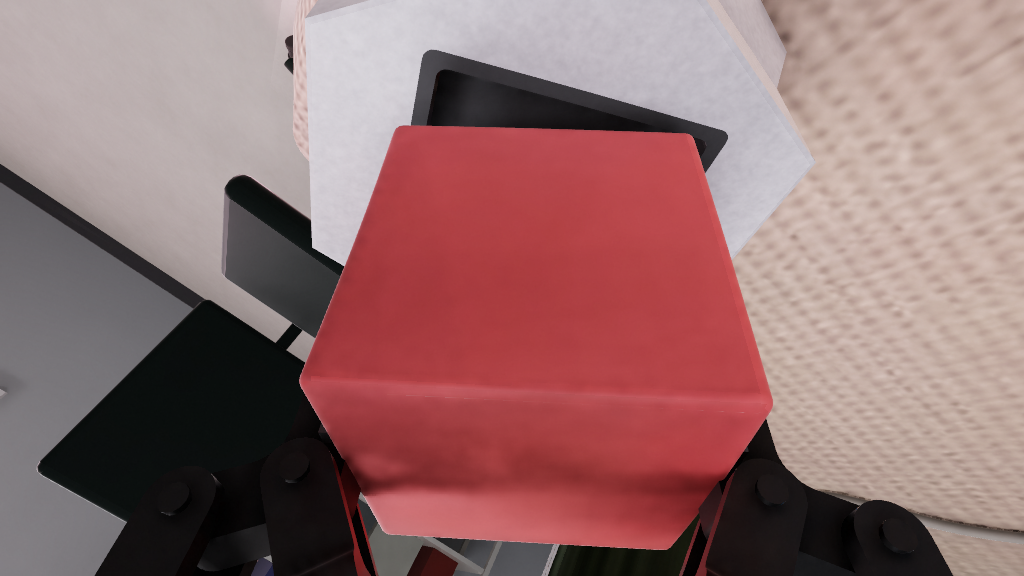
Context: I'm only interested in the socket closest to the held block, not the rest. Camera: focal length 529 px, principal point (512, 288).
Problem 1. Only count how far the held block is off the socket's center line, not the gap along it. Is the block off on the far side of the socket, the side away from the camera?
No
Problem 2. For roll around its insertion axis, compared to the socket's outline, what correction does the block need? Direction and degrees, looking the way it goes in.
Clockwise 15°
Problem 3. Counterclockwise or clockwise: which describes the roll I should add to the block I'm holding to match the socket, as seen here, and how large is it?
Clockwise, 15°.
